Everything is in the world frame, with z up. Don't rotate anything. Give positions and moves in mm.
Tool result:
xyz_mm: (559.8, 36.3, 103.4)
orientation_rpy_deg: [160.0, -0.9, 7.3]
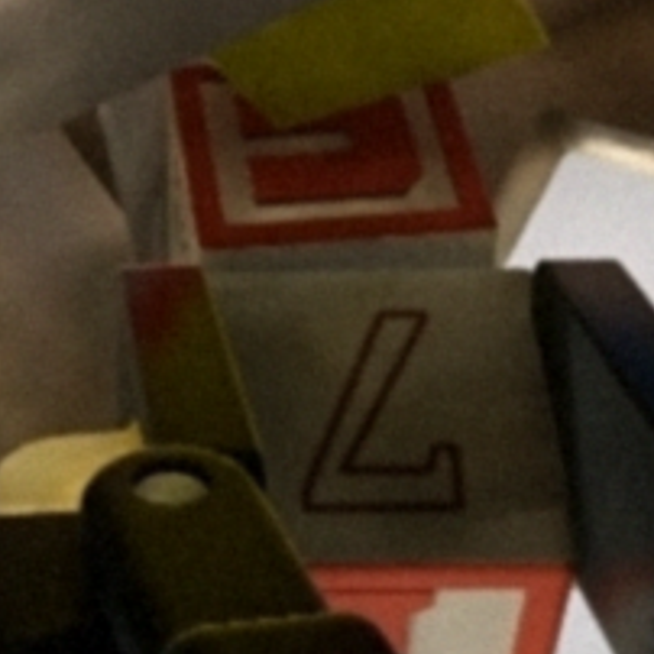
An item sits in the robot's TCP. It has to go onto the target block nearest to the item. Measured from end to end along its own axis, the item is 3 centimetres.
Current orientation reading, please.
[160.0, -0.9, 7.3]
